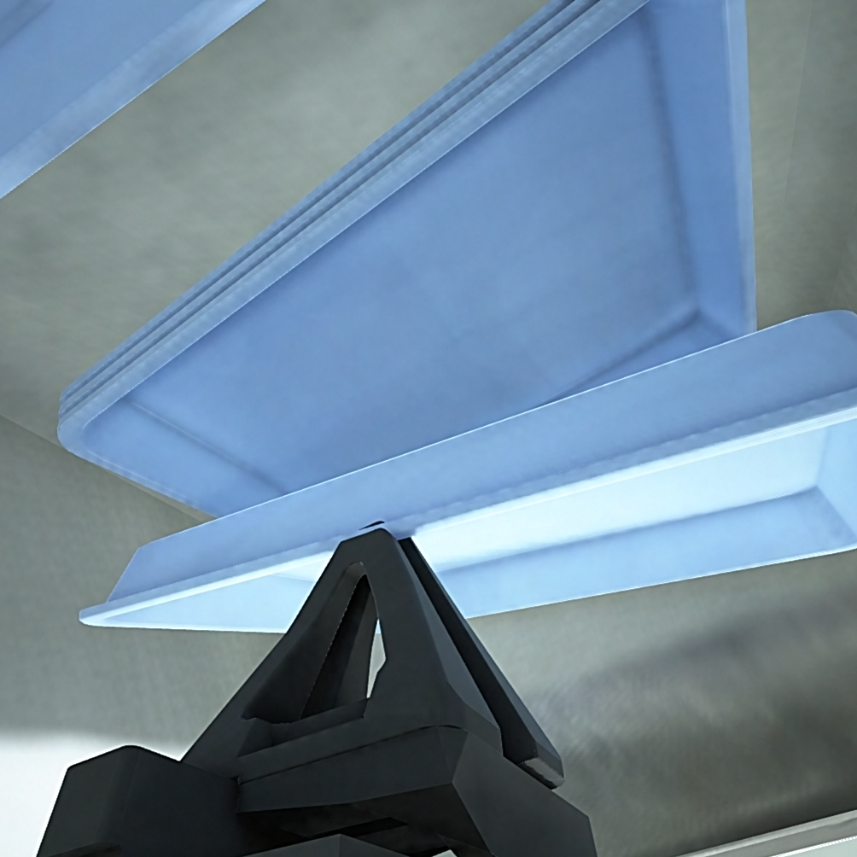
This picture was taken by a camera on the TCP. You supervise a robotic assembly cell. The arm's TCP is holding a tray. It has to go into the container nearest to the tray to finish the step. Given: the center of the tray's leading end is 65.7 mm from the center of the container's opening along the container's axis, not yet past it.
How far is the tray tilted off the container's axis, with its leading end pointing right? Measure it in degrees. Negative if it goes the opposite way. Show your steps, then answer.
Leading end at (487, 513)
30 mm back along its center line: (496, 580)
If it were straight, that would be at (507, 573)
The difference has a component of 12.8 px left
At about 2.38 px/mm, that's 12.8 / 2.38 = 5.4 mm
Its tail end leans asin(5.4 / 30) = 10° that way, so its leading end points right
Answer: 10

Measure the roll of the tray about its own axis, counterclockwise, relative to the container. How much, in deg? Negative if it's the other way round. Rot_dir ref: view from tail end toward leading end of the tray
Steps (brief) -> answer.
Across its leading end, its midline runs from (276, 570) to (828, 422)
Matched to the container, that would run from (264, 568) to (825, 430)
So it's rolled about 4° counterclockwise
Answer: 4

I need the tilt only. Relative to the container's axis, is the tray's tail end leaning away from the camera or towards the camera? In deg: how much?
12° away

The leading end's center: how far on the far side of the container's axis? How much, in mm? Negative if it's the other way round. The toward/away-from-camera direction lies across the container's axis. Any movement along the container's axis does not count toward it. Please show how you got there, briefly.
Leading end at (487, 513), container at (444, 393)
Gap along the axis ≈ 65.7 mm
Pushed straight in, it lands at (450, 403)
Its miss has a component of 11.6 px away from the camera
Scale that way ≈ 1.38 px/mm
Offset = 11.6 / 1.38 = 8.4 mm
Answer: 8.4

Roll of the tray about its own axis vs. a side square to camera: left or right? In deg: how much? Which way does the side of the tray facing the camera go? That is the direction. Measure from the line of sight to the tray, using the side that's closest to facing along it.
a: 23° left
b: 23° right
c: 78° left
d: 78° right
a

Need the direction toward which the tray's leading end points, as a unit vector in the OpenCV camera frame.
[-0.11, -0.96, 0.24]

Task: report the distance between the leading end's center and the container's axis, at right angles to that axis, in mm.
8.5
